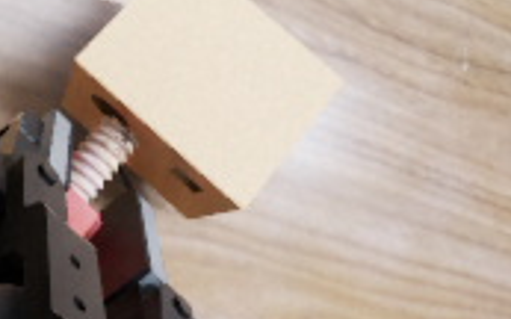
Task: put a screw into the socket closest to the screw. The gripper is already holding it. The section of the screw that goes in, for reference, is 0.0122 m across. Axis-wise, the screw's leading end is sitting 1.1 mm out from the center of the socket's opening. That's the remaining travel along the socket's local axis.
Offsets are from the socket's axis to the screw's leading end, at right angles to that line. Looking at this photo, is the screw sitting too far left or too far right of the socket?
It's sitting too far right.
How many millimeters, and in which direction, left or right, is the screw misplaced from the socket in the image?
5.8 mm, right
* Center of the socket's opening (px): (109, 112)
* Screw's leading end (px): (123, 129)
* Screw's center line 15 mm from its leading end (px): (86, 171)
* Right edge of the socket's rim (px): (128, 128)
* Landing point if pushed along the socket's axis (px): (126, 126)
